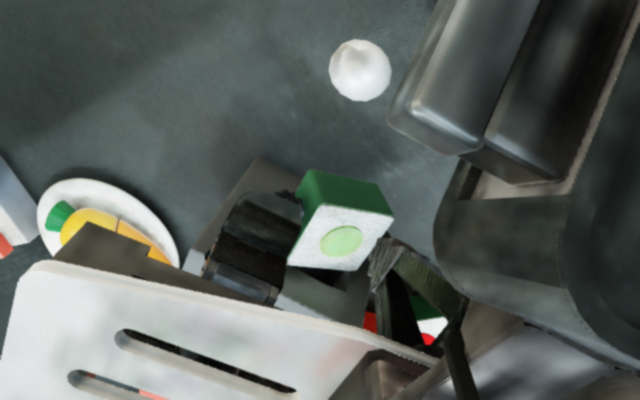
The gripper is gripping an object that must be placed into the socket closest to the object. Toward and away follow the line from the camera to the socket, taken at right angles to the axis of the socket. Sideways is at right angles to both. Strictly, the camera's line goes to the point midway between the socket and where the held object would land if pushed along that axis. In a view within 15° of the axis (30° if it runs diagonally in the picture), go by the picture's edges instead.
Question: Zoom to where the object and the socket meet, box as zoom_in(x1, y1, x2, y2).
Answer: zoom_in(210, 160, 370, 320)
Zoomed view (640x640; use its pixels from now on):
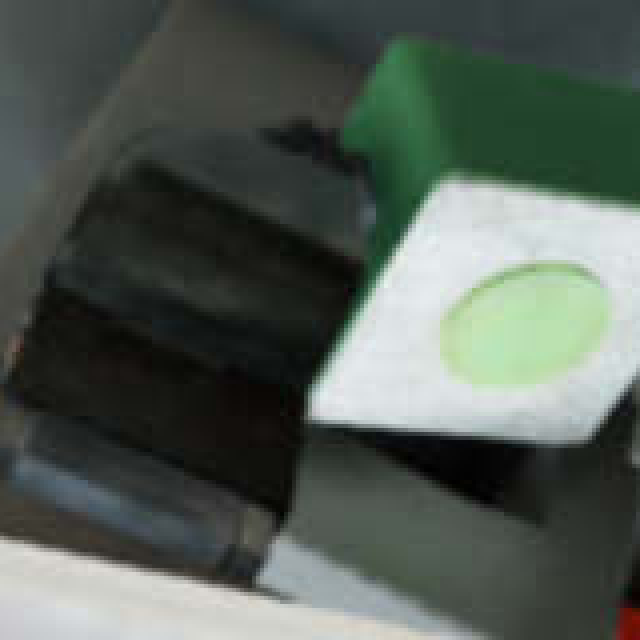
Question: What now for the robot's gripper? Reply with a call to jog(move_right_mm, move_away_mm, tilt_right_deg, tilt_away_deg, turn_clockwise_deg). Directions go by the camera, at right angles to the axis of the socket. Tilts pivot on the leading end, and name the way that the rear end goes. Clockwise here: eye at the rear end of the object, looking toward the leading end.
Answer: jog(-0.2, 0.1, 0, -1, 30)
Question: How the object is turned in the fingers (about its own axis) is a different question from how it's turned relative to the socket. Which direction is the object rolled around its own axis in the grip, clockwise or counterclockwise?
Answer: counterclockwise
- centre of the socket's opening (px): [407, 381]
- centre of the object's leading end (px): [421, 363]
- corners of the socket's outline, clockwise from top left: [285, 239], [576, 390], [541, 537], [219, 372]
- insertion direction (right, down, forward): [-0.42, 0.71, 0.56]
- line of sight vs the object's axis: 51 deg
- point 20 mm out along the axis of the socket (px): [481, 266]
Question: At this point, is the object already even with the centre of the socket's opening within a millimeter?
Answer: no
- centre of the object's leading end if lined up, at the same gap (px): [420, 362]
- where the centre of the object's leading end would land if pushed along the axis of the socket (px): [408, 382]
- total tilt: 1 deg
